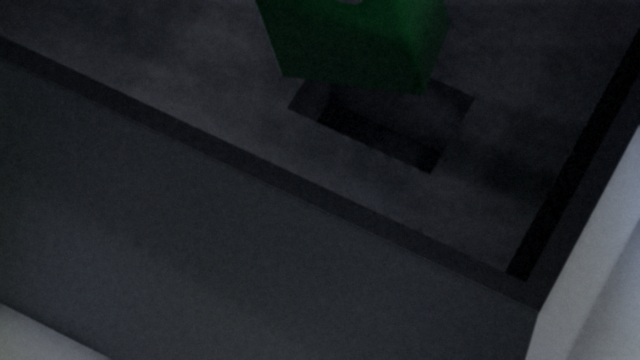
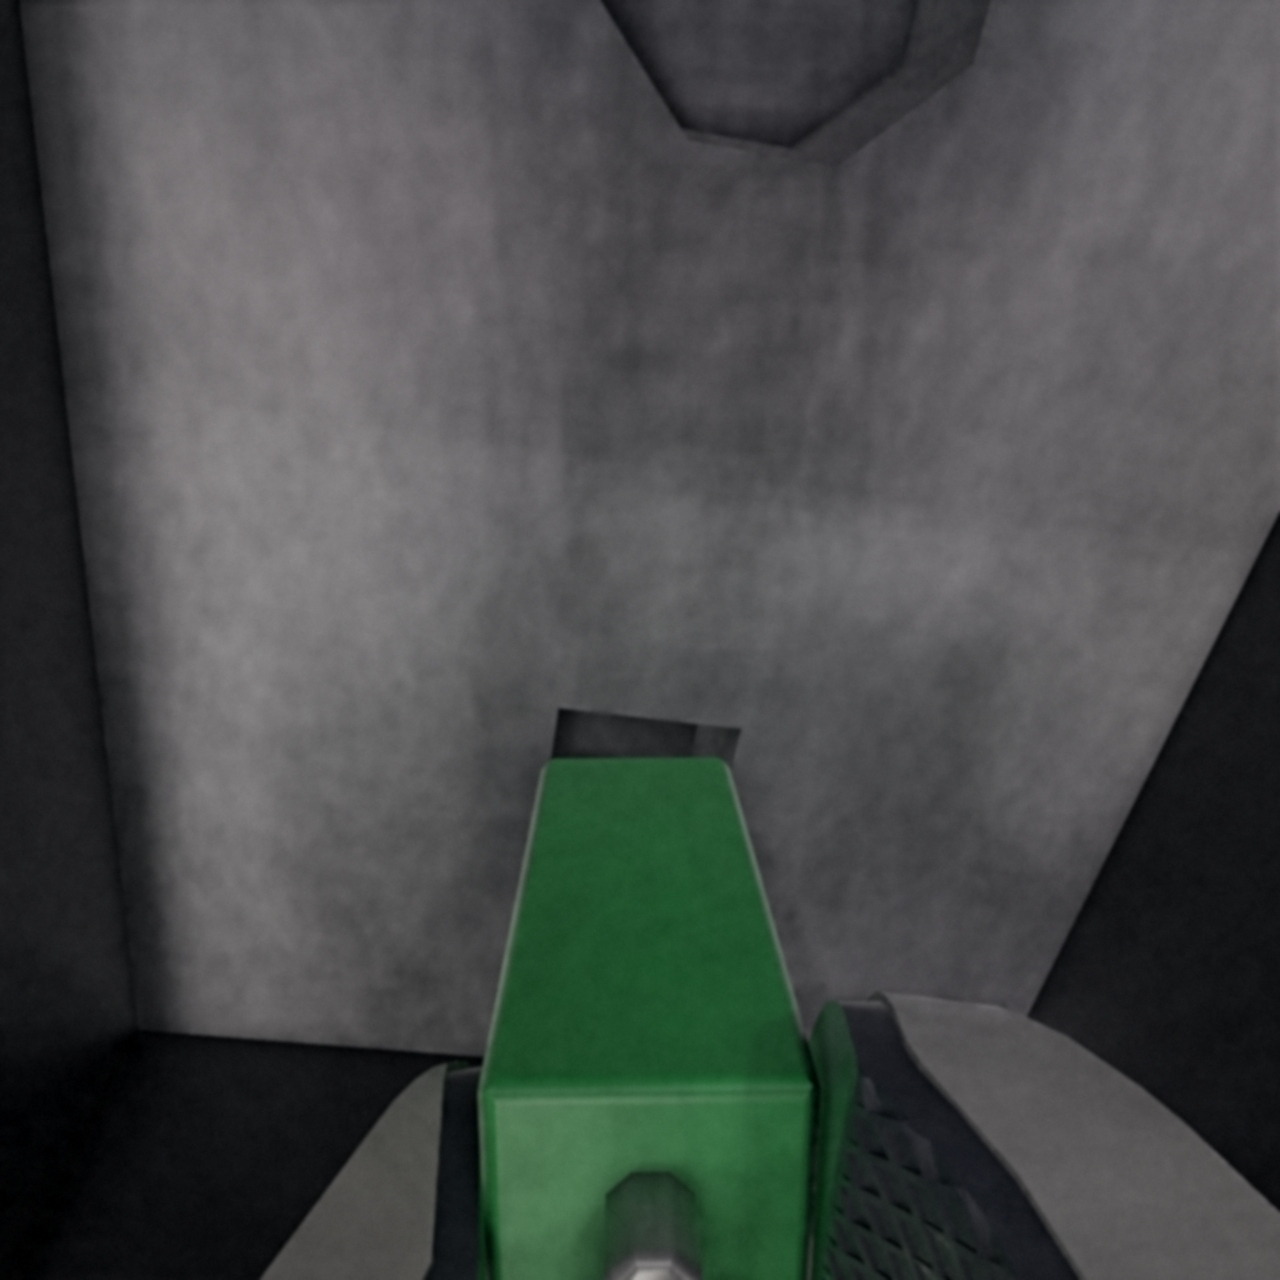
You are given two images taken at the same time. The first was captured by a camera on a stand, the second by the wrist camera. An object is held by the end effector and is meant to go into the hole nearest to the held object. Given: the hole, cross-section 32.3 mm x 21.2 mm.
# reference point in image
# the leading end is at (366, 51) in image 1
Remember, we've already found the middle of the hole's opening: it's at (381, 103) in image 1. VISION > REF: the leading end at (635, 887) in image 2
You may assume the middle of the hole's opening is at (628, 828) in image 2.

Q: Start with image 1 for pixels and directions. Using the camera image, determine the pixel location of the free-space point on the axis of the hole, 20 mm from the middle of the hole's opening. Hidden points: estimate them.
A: (388, 44)
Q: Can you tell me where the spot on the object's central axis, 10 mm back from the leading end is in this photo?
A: (356, 18)
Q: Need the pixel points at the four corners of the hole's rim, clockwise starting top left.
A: (334, 33), (476, 97), (430, 175), (285, 108)
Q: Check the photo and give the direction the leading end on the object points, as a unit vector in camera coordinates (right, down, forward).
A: [0.21, 0.58, 0.79]
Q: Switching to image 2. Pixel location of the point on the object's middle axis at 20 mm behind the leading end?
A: (639, 1000)
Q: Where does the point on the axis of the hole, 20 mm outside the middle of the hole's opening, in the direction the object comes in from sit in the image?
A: (633, 954)
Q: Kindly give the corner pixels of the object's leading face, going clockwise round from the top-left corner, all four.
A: (542, 754), (728, 753), (722, 1011), (548, 1013)
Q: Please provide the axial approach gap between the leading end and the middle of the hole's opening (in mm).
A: 15
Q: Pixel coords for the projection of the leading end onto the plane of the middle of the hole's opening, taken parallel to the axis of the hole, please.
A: (631, 799)
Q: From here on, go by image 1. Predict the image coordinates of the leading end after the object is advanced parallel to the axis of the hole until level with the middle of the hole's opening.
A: (361, 95)
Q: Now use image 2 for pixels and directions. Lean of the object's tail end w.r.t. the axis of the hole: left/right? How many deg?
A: 0°
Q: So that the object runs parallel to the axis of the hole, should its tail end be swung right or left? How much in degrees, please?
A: 0°
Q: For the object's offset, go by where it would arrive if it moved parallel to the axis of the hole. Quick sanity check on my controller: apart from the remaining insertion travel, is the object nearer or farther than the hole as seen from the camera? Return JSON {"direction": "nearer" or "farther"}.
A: {"direction": "nearer"}
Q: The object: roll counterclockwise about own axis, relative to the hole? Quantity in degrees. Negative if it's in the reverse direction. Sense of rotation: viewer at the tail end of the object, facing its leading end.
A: +9
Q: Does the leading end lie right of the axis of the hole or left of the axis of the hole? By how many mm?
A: 1 mm right
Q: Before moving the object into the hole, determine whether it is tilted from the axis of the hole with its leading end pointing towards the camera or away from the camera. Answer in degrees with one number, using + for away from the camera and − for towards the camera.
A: +15
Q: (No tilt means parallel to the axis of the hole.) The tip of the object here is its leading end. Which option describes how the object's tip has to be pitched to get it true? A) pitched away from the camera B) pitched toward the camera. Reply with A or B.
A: B
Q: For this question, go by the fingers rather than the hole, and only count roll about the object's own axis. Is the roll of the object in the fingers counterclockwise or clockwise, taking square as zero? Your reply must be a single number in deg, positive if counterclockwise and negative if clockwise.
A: 0
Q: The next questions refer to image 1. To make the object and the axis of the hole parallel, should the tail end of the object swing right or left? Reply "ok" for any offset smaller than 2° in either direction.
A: right
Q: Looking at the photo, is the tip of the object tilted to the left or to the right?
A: To the right.
